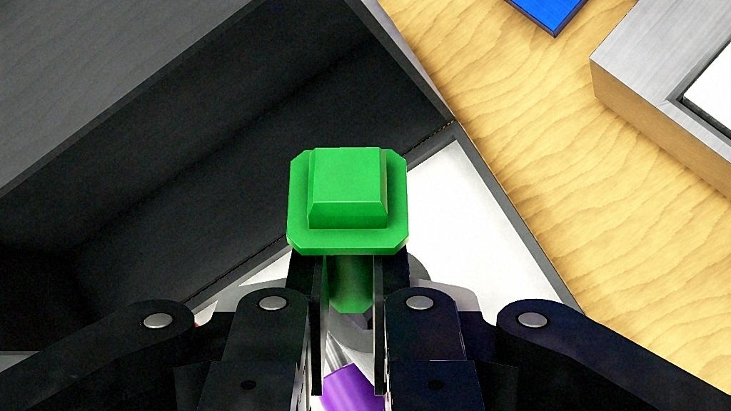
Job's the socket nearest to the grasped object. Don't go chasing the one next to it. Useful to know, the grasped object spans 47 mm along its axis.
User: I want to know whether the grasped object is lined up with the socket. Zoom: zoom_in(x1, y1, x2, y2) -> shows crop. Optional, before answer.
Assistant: zoom_in(190, 150, 440, 400)
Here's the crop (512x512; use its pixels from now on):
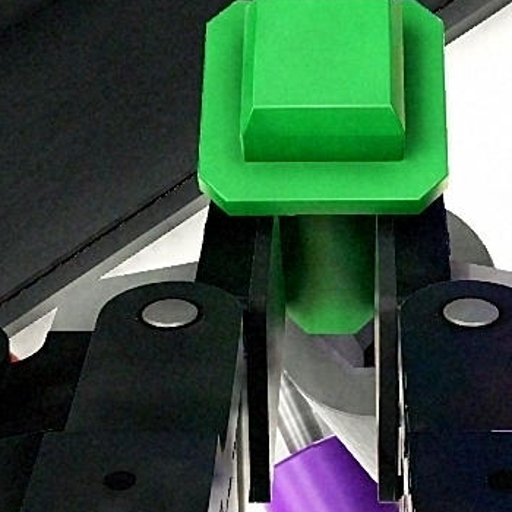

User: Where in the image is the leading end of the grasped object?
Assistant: (332, 283)

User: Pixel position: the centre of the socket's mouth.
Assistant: (381, 302)

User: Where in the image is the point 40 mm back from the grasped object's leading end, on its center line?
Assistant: (323, 89)

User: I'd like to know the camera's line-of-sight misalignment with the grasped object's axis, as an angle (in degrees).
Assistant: 27°

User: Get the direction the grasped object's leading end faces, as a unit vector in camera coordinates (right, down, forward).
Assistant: [0.01, 0.55, 0.84]

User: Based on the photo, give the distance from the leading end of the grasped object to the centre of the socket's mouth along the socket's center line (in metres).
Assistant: 0.0133 m

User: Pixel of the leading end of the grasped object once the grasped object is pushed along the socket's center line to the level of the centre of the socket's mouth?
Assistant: (356, 320)

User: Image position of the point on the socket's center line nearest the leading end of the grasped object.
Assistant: (358, 264)

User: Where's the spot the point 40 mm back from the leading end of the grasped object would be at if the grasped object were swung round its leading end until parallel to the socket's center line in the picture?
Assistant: (237, 138)

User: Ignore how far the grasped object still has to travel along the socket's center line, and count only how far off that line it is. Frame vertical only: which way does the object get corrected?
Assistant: Toward the top

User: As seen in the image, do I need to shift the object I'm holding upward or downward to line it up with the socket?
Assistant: upward

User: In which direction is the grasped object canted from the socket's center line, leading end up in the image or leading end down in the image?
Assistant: down

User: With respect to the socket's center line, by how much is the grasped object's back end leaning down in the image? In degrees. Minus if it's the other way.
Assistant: -7

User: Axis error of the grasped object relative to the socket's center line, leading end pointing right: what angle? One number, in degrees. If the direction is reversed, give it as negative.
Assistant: -12

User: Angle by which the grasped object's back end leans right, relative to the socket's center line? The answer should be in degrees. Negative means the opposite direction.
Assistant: 12
